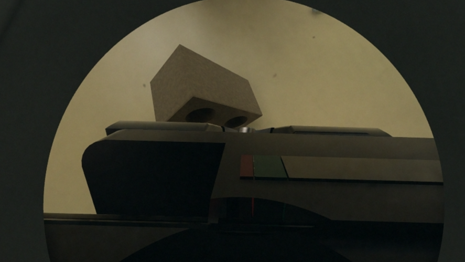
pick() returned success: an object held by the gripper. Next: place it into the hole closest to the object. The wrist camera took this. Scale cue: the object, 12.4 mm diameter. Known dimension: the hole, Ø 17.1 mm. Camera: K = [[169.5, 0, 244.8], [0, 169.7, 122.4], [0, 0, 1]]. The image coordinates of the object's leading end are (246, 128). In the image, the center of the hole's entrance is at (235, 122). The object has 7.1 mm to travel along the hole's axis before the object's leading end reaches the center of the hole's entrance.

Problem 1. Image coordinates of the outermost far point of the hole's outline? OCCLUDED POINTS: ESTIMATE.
(237, 126)
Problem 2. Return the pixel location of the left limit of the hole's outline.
(224, 126)
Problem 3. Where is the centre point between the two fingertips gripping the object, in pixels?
(245, 139)
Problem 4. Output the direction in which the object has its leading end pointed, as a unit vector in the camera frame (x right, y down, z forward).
[0.02, -0.99, 0.16]
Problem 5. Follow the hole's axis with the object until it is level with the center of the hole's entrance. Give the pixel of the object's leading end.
(242, 119)
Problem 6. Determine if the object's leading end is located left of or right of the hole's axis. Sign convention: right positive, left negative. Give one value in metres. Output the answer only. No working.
0.0053
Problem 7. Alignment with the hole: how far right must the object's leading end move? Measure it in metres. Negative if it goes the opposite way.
-0.0053
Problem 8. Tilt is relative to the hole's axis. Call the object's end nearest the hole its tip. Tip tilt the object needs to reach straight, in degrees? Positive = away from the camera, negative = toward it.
+12.1°
